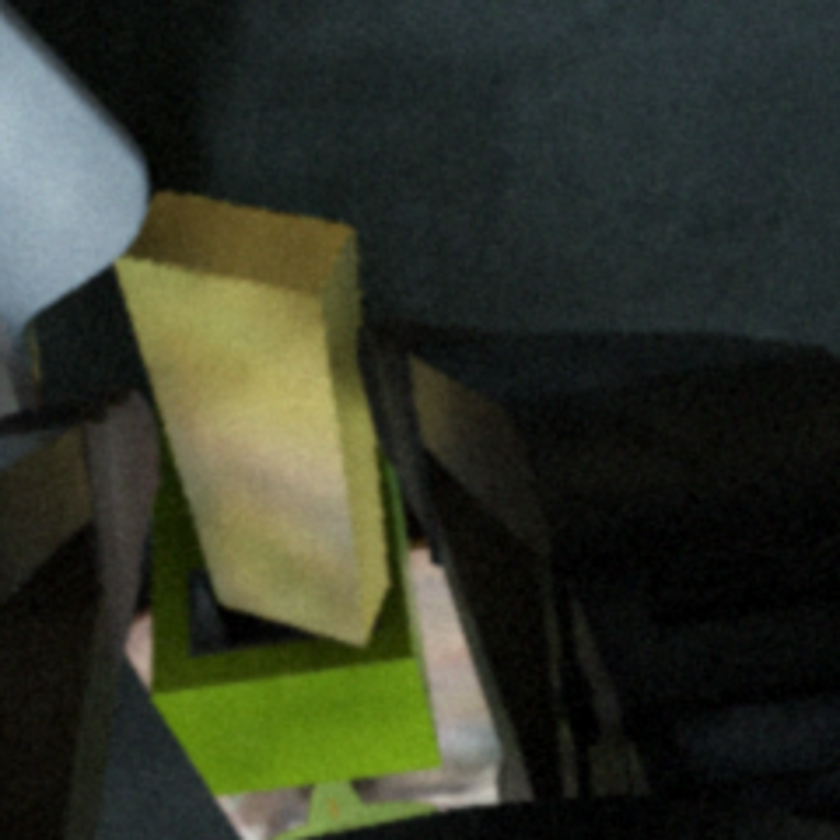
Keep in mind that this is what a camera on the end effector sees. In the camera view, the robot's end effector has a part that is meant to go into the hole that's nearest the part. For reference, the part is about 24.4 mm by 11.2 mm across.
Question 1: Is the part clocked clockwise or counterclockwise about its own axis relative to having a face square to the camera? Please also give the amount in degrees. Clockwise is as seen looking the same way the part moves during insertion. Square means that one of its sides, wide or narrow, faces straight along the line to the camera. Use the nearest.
31° clockwise
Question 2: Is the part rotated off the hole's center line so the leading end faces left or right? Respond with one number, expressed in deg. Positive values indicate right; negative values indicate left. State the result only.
-5
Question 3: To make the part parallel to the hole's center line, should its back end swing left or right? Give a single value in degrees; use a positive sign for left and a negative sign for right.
+5
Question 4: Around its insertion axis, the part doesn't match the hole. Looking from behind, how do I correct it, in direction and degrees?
Counter-clockwise by 25°
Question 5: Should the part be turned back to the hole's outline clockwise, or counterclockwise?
counterclockwise
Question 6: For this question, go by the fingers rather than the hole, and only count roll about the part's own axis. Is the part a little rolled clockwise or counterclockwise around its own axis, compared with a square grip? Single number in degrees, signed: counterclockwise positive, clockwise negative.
-28
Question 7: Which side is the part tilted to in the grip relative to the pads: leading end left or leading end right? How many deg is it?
1° left
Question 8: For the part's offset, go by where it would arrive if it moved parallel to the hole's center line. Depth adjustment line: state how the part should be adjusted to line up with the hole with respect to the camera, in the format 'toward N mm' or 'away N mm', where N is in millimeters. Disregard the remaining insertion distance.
away 3.0 mm
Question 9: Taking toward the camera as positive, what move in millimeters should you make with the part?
-3.0 mm
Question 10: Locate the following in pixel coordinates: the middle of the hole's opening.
(281, 599)
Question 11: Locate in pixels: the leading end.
(303, 596)
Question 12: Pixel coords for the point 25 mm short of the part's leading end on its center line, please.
(285, 505)
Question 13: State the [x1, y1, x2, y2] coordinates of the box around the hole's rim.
[197, 548, 370, 651]
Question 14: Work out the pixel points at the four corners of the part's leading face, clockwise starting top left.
(245, 545), (390, 587), (366, 650), (218, 604)
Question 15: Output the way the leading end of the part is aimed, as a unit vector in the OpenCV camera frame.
[0.13, 0.66, 0.74]
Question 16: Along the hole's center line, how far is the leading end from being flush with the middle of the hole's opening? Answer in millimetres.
3.4 mm
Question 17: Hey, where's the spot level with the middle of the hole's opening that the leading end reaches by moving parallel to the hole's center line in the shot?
(307, 606)
